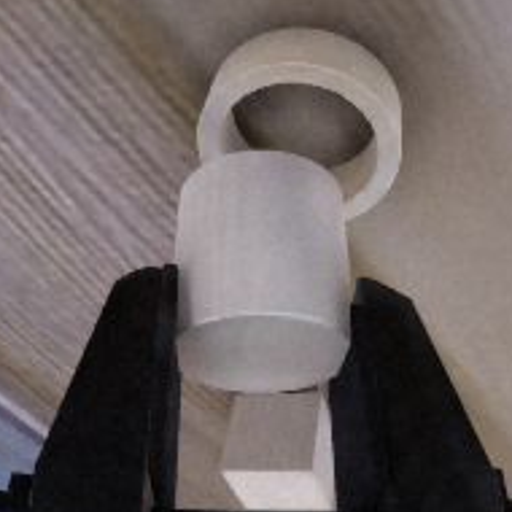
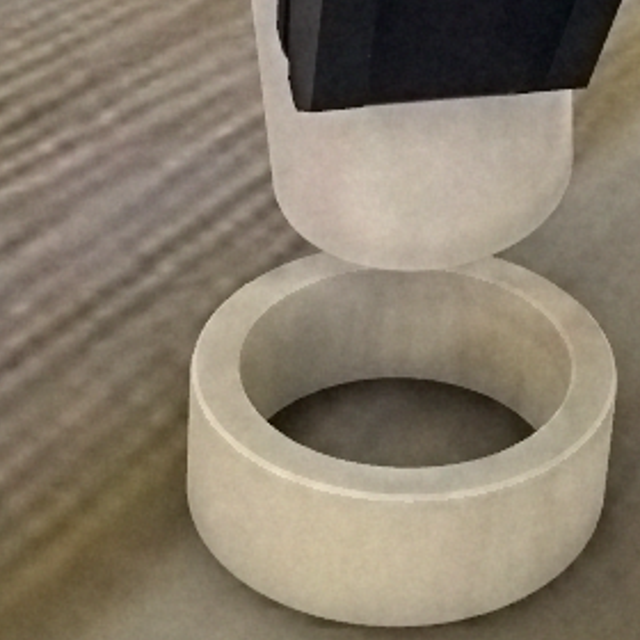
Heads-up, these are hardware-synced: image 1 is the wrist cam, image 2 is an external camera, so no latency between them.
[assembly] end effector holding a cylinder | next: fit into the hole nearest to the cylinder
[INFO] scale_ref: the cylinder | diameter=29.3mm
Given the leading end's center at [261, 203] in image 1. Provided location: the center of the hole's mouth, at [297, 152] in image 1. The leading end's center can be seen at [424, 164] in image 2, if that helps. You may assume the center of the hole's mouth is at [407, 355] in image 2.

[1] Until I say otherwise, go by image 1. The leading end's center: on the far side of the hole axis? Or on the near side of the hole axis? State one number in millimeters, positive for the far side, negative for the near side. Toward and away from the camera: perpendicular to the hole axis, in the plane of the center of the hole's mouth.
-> -1.5
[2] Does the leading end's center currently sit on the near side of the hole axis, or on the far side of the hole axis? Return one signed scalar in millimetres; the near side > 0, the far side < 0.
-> 1.5
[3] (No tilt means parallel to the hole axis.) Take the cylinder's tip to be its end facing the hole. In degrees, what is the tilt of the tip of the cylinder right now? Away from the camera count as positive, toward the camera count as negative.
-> -9.0°
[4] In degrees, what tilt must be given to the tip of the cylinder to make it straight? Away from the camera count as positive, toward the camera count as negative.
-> +9.0°
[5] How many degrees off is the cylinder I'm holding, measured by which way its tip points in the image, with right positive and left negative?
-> -10.1°
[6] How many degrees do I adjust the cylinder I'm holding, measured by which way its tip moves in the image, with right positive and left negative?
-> 10.1°
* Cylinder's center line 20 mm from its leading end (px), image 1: [261, 299]
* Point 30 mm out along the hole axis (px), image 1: [277, 259]
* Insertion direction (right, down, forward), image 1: [0.14, -0.55, 0.82]
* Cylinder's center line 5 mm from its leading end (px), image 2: [421, 125]
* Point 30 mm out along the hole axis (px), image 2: [427, 84]
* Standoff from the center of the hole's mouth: 18.6 mm
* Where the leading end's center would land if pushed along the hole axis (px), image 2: [412, 325]
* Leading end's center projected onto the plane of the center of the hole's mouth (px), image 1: [275, 142]
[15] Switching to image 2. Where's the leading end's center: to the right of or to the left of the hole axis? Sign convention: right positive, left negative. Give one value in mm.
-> 0.2
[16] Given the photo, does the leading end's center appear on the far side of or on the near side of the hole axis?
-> Far side
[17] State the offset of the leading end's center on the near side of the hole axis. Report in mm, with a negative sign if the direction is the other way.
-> -5.0
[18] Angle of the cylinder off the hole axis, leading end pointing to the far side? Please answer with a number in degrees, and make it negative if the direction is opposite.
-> 12.2
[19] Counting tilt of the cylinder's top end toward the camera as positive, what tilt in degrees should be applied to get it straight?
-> -12.2°
